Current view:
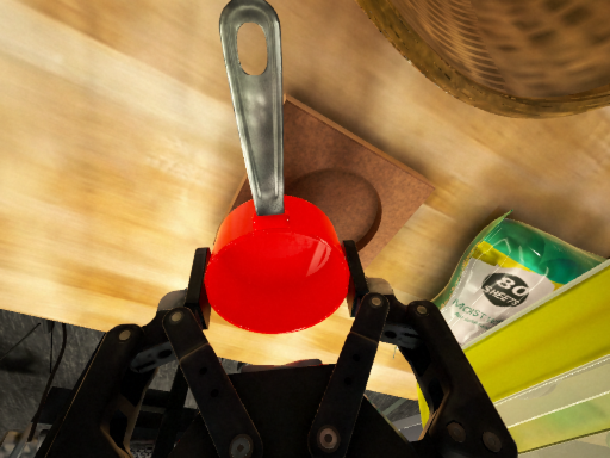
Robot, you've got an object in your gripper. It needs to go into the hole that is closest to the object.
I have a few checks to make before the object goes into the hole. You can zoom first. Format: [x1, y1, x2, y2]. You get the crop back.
[130, 10, 490, 370]
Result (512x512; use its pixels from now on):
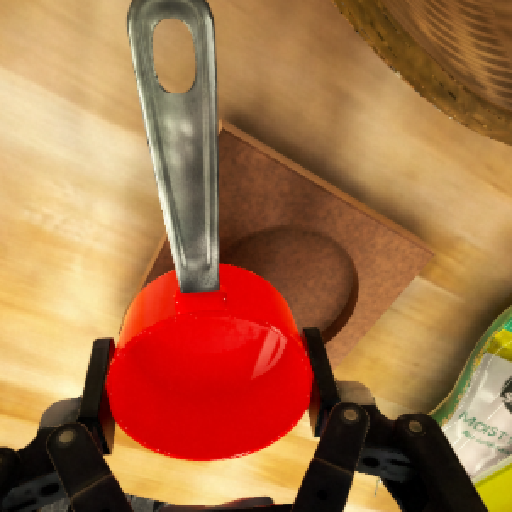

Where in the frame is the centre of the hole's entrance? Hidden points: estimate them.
x=281, y=299

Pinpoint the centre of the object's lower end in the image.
x=210, y=336

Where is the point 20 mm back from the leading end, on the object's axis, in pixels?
x=211, y=367

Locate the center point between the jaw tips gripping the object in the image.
x=209, y=336

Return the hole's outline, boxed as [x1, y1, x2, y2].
[202, 225, 358, 360]

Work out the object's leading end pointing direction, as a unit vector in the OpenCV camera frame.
[-0.09, -0.56, 0.82]

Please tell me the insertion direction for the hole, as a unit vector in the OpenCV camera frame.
[-0.08, -0.56, 0.82]

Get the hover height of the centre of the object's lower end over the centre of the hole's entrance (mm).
23

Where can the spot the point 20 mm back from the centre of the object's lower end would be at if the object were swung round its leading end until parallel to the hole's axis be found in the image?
x=210, y=367

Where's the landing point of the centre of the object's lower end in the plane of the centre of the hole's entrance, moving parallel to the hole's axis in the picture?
x=210, y=306

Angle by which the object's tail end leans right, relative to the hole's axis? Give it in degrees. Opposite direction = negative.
1

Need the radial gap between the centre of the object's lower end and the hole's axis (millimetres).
33
